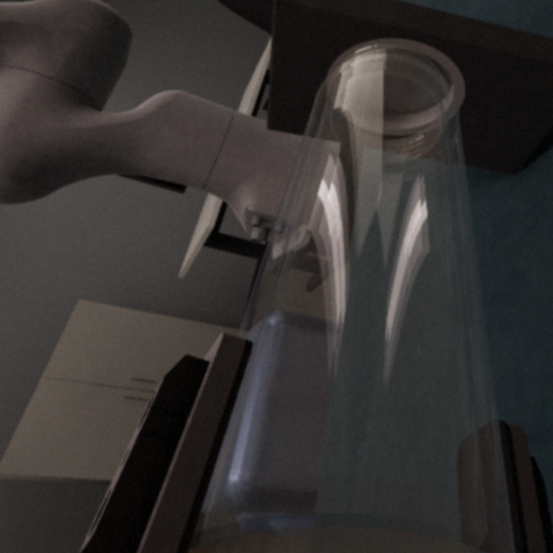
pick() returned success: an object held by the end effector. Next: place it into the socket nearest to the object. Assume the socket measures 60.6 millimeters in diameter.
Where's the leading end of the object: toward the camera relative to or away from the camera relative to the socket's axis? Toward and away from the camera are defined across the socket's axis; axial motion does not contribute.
Toward
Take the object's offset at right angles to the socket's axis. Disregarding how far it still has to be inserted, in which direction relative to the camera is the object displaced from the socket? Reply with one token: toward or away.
toward
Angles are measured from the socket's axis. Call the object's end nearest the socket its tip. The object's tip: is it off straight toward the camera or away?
Away, by 16°.
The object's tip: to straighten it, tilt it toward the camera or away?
Toward, by 16°.
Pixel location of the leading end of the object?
(388, 96)
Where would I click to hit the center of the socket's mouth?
(395, 92)
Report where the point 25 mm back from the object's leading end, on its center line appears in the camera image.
(386, 124)
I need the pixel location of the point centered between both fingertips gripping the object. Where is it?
(368, 398)
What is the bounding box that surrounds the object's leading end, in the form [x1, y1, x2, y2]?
[330, 42, 446, 142]
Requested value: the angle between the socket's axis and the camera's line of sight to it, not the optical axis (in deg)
46°
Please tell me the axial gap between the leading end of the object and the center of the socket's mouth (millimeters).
9.3 mm
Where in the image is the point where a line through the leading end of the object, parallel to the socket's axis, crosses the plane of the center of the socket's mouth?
(390, 83)
